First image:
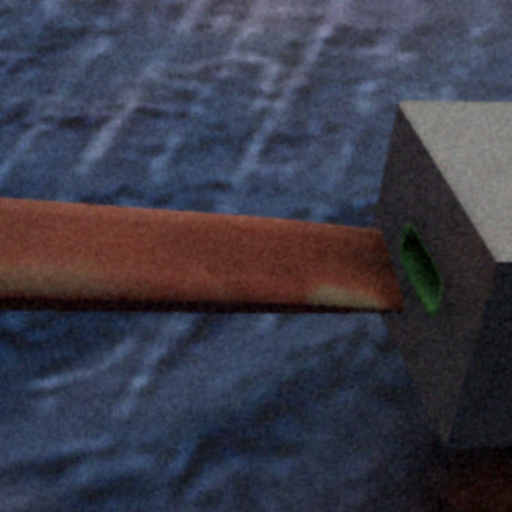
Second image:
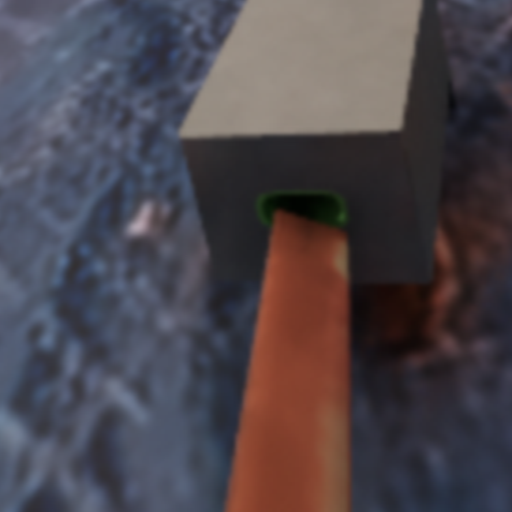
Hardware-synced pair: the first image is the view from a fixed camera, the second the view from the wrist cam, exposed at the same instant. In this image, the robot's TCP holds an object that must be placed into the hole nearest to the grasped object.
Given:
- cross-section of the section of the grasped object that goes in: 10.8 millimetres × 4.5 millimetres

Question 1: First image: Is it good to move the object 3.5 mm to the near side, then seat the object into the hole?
Not yet. That move goes the wrong way. Tilt the object's tail end 3.6° toward the bottom of the picture and 15.6° to the far side, pivoting on its leading end. Turn it 25.3° counterclockwise, as seen from its tail end. Shift the object 3.5 mm to the far side. Then push it straight in.
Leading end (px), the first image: (392,270)
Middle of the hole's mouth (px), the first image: (420,268)
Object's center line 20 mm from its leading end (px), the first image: (237,262)
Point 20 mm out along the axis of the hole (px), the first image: (253,273)
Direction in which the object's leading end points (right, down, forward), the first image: [0.82, 0.04, 0.57]
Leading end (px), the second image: (311,222)
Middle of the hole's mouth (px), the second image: (301,210)
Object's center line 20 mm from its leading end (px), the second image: (302,312)
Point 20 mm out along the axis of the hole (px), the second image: (268,325)
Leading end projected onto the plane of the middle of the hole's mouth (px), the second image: (317,198)
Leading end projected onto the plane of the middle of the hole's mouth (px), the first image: (432,269)
